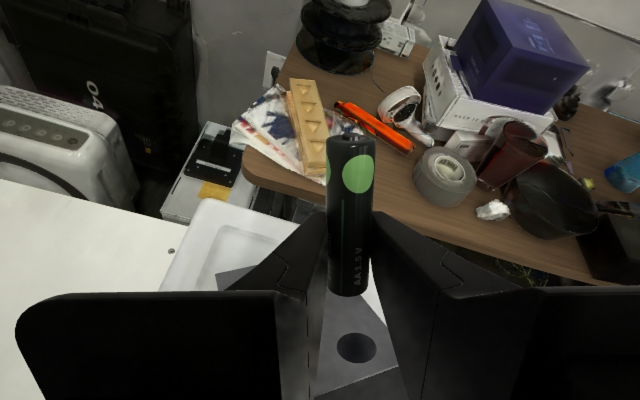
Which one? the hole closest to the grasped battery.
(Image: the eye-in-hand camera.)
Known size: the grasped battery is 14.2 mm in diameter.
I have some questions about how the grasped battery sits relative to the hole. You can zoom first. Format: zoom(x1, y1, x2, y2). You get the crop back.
zoom(140, 30, 510, 400)
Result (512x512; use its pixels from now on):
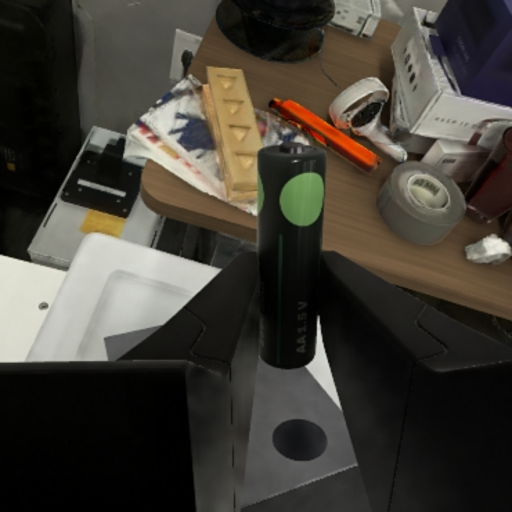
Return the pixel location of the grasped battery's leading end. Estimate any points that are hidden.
(286, 352)
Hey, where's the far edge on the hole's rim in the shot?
(299, 418)
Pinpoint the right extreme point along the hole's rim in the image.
(327, 441)
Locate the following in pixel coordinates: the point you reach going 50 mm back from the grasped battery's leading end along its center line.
(291, 147)
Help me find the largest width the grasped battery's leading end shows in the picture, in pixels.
59 px
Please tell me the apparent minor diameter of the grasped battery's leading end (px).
35 px
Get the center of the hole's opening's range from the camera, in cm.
14.1 cm
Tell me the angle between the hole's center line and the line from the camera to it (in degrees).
45°
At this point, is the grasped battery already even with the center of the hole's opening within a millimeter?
no
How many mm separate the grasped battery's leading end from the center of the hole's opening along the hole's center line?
30 mm
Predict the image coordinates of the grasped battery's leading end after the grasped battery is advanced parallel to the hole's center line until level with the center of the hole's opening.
(283, 448)
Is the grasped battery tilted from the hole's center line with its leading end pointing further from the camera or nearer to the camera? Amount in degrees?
0°
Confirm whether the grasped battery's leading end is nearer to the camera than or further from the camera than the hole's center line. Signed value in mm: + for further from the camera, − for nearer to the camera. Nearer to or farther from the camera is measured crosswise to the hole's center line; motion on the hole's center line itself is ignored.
-4
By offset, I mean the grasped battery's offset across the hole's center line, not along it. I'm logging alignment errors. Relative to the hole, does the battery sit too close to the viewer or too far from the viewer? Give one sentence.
It sits too close to the viewer.
